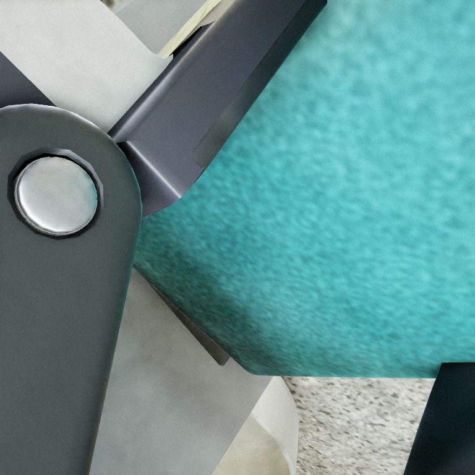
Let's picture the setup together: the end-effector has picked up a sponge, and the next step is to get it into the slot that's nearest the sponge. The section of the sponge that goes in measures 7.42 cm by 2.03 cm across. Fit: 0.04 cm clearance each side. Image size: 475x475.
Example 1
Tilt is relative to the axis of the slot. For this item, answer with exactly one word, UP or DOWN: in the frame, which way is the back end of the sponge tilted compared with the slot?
UP
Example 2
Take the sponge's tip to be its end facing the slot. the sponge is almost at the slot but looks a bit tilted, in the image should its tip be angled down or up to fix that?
its tip should be angled up.
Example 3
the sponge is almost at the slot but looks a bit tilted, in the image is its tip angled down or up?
its tip is angled down.
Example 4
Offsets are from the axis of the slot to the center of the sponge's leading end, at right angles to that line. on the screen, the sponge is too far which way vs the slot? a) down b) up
a
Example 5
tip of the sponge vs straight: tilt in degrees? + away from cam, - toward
+3°
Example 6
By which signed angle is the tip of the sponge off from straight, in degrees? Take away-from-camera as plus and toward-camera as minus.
+3°
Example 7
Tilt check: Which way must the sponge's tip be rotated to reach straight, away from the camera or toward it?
The tip must be rotated 3° toward the camera.
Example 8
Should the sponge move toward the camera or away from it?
away
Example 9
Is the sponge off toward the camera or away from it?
toward
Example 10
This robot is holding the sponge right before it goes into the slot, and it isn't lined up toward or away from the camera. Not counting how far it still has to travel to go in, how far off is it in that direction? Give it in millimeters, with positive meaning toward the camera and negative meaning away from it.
+5 mm
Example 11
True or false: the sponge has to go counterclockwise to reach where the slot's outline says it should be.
False.
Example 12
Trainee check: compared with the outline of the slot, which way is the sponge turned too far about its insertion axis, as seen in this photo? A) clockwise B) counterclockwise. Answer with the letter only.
B
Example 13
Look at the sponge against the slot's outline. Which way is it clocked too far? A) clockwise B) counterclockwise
B
